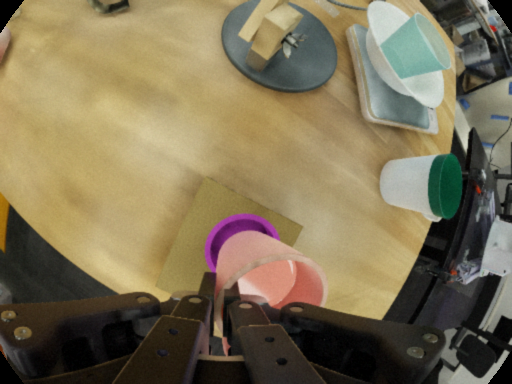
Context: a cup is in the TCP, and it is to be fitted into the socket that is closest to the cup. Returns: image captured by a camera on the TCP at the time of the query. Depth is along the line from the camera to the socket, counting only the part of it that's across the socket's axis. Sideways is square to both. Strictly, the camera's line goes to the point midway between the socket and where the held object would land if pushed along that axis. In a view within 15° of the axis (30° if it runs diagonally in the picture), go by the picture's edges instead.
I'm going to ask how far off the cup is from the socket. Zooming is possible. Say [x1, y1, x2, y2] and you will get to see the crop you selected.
[170, 200, 310, 340]
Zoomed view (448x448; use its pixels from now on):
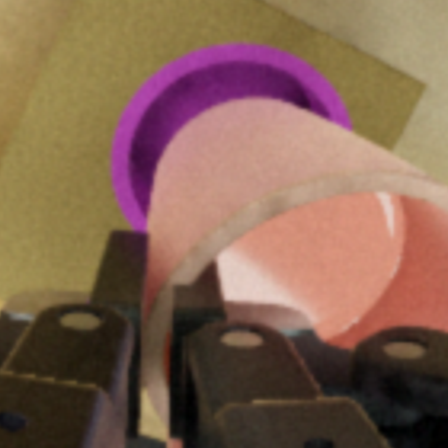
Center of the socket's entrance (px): [236, 165]
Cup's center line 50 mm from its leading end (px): [309, 294]
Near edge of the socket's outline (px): [193, 70]
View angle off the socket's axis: 23 deg
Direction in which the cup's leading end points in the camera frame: [-0.26, -0.11, 0.96]
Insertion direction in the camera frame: [-0.22, -0.08, 0.97]
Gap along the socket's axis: 16 mm
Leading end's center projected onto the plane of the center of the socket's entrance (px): [237, 163]

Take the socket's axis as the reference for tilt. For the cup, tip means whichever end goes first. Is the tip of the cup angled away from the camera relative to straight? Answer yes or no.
no
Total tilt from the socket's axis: 3 deg
